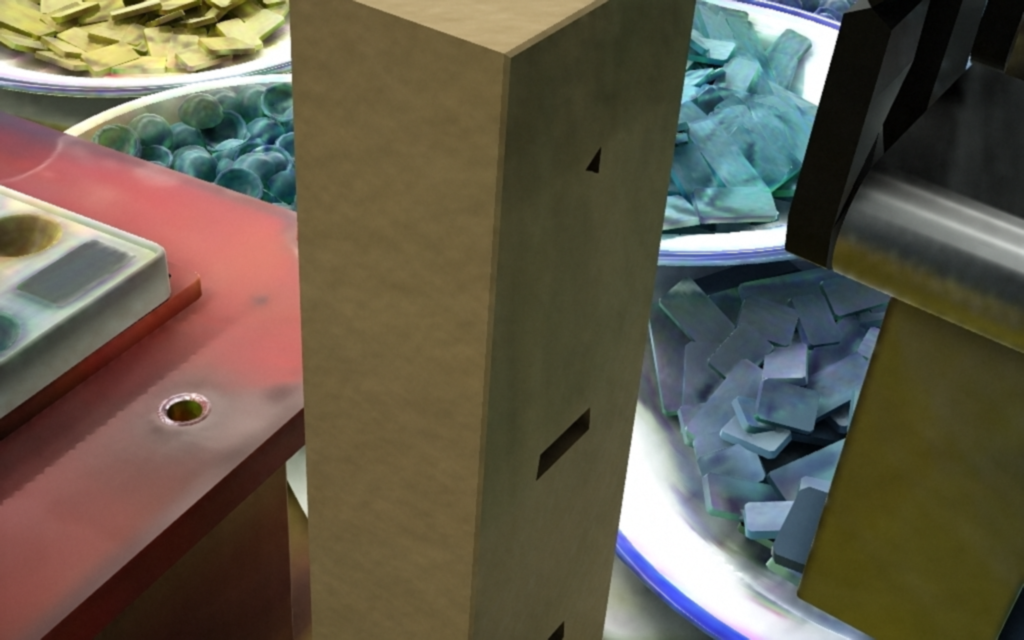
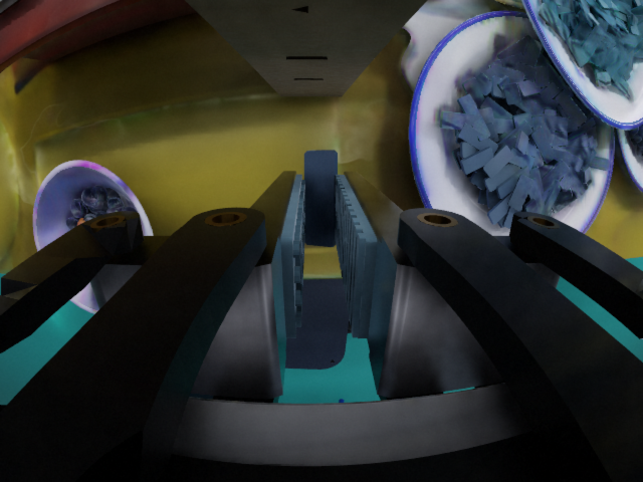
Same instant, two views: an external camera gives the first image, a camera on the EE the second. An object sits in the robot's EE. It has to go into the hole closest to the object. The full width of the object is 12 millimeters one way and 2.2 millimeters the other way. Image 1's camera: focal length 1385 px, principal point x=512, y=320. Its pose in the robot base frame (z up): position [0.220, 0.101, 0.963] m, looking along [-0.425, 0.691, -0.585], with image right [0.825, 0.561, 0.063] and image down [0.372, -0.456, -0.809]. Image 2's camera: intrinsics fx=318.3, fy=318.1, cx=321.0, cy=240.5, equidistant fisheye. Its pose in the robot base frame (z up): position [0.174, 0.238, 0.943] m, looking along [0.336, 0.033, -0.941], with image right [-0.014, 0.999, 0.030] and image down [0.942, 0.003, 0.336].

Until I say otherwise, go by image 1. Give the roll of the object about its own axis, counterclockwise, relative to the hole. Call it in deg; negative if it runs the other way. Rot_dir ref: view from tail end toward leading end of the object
23
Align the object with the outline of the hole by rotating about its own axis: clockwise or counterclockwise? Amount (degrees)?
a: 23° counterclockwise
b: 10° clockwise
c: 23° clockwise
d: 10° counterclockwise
c
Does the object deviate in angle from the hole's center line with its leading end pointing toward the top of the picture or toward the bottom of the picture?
Down
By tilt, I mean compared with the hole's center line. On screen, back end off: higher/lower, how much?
Higher, 5°
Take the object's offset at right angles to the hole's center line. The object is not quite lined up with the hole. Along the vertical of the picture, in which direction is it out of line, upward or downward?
Upward
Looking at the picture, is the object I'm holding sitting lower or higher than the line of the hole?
higher
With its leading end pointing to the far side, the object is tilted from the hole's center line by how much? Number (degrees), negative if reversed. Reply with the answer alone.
5
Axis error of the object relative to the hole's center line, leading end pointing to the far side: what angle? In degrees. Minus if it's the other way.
5
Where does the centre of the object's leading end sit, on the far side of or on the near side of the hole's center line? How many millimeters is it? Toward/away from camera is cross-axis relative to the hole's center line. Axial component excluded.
Far side, 3.6 mm
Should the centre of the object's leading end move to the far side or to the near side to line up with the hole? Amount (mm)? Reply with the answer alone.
Near side, 3.6 mm
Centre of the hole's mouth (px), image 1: x=564, y=442
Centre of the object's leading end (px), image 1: x=784, y=520
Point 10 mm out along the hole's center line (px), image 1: x=623, y=471
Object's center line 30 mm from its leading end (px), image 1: x=1003, y=600
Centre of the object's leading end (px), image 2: x=320, y=149
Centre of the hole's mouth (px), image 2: x=306, y=57
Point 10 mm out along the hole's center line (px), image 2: x=306, y=85
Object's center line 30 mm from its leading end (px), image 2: x=319, y=234
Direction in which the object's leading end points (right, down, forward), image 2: [0.00, -0.98, -0.22]
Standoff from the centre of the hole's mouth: 32.7 mm
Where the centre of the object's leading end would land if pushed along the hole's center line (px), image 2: x=321, y=58
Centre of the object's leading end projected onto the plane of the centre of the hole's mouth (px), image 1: x=582, y=424
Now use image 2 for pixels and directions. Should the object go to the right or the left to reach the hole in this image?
The left
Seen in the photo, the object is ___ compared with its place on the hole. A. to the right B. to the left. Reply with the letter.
A
